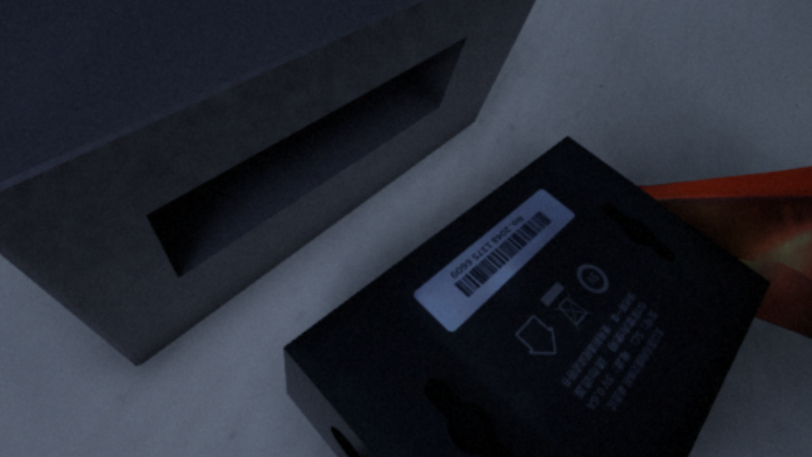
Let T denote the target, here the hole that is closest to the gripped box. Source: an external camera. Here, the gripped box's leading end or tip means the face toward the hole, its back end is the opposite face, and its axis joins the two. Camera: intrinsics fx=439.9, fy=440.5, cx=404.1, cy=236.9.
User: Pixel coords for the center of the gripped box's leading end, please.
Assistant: (445, 247)
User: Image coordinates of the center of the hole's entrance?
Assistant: (338, 144)
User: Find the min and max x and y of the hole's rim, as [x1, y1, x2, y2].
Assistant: [146, 36, 467, 278]
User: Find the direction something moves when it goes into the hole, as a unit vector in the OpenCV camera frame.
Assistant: [-0.71, -0.67, 0.20]
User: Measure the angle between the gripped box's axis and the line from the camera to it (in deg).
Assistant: 77°
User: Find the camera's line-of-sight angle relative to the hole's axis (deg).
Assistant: 64°
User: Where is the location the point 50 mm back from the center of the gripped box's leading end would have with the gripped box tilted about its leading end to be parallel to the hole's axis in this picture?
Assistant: (636, 425)
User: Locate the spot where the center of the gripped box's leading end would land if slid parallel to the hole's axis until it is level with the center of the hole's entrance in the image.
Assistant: (340, 150)
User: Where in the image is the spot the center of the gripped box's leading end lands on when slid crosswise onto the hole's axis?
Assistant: (446, 244)
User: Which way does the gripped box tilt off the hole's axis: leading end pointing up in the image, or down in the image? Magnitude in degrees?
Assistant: 0°
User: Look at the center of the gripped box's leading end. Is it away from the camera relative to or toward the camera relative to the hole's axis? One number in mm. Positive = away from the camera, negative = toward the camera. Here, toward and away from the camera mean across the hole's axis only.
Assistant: 3.0
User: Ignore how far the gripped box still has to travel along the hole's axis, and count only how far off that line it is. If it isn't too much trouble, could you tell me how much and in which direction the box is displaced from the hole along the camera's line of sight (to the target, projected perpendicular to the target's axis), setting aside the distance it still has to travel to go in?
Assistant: 3.0 mm away from the camera
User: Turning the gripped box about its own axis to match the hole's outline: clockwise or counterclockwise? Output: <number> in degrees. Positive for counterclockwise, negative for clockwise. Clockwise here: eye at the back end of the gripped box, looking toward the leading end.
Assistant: 3
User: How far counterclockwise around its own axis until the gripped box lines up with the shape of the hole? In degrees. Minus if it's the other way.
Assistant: 3
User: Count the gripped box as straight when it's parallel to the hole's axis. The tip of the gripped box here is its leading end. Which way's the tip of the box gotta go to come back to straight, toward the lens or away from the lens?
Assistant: Toward
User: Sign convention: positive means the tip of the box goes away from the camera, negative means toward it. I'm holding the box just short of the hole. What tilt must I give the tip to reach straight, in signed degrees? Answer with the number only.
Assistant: -6
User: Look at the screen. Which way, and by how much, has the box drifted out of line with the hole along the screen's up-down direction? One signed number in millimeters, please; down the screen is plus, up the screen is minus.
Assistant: +0.7 mm
